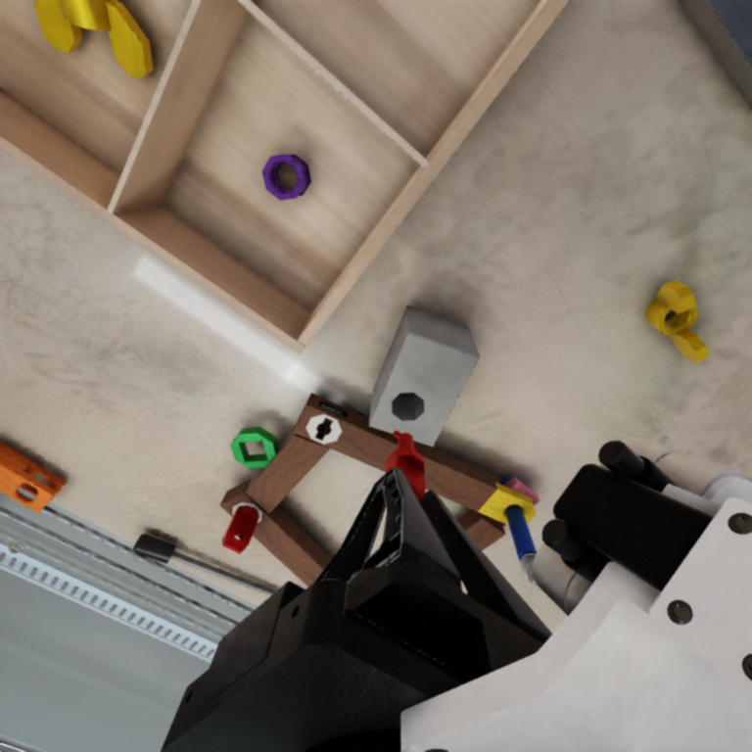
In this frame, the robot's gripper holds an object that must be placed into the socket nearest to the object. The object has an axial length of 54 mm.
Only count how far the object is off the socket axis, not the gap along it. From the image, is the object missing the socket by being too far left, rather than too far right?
Yes
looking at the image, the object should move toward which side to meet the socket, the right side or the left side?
the right side
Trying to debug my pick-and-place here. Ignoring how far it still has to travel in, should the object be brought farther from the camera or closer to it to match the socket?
Closer
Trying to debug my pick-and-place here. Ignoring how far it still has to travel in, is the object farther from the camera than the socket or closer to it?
Farther
